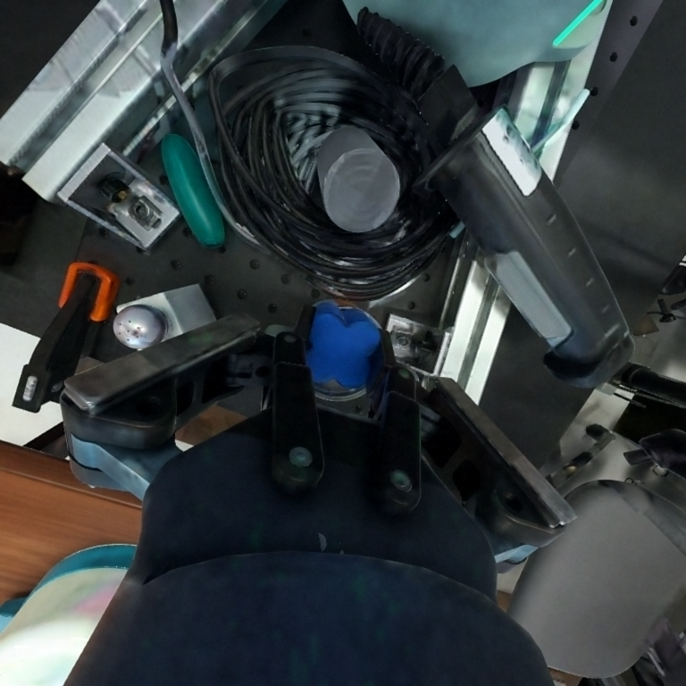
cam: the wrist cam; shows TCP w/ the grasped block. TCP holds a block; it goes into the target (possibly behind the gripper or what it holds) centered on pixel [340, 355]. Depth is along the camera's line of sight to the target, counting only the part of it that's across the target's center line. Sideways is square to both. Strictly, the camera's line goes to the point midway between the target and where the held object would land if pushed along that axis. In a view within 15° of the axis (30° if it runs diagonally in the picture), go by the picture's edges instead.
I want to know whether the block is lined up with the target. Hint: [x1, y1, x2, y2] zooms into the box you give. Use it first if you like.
[240, 260, 440, 460]
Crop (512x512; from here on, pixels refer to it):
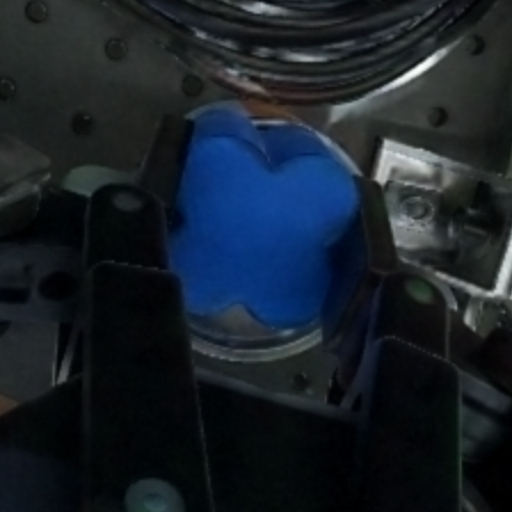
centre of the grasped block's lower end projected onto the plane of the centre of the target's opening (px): (246, 187)
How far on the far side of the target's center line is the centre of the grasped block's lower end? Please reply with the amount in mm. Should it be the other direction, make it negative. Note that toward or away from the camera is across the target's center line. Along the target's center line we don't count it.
-14.6
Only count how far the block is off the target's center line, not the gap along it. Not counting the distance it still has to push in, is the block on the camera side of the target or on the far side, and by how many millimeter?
On the camera side, 14.6 mm.
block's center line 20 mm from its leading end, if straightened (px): (255, 208)
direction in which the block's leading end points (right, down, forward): [-0.06, -0.26, 0.96]
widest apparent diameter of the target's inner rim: 226 px
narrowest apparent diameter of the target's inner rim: 214 px
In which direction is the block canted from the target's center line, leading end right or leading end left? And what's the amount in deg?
3° right
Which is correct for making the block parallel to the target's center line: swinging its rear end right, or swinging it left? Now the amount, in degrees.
3° right
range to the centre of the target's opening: 19.2 cm
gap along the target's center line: 2.1 mm
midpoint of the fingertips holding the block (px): (259, 183)
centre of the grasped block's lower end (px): (247, 189)
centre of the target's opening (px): (256, 244)
